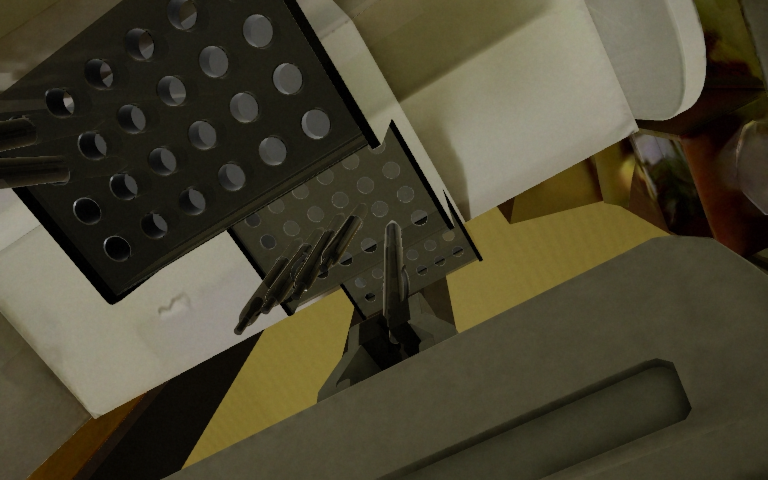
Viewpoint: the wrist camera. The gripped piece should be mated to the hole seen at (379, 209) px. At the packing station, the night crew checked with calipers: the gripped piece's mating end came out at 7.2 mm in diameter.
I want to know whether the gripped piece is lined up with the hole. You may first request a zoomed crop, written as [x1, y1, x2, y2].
[350, 180, 450, 280]
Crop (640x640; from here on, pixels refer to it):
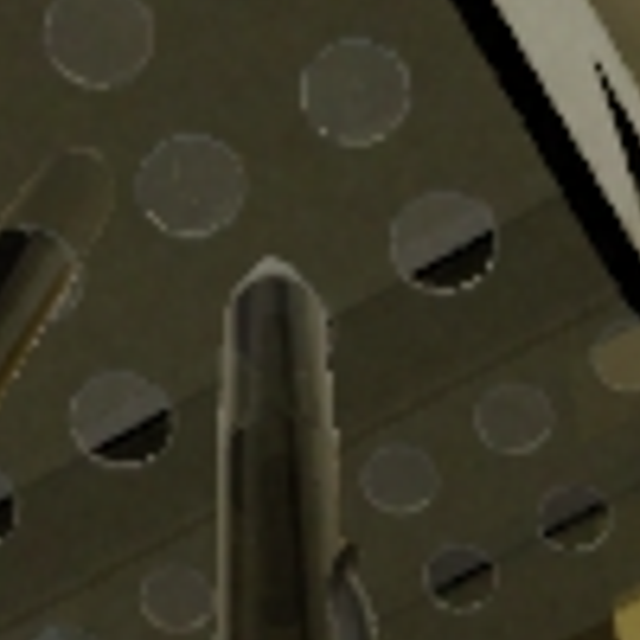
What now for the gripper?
Tilt the gripped piece's tail end 3° to the left and 3° nearer to the camera, pivoting on its leading end. Move the gripped piece 10.3 mm to the left and 5.5 mm nearer to the camera. Then push it straight in.
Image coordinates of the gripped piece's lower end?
(273, 272)
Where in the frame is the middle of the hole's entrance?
(190, 187)
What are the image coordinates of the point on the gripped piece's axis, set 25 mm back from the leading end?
(275, 354)
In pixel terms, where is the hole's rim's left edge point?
(140, 178)
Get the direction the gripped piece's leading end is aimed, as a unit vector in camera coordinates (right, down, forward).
[0.01, -0.36, 0.93]
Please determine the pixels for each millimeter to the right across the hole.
9.3
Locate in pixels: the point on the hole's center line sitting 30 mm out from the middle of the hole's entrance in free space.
(172, 263)
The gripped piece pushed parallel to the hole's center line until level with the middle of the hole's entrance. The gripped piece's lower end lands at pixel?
(275, 253)
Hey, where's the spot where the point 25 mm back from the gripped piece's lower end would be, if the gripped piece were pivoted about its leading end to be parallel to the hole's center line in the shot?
(264, 342)
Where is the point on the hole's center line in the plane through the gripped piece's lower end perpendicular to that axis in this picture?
(186, 205)
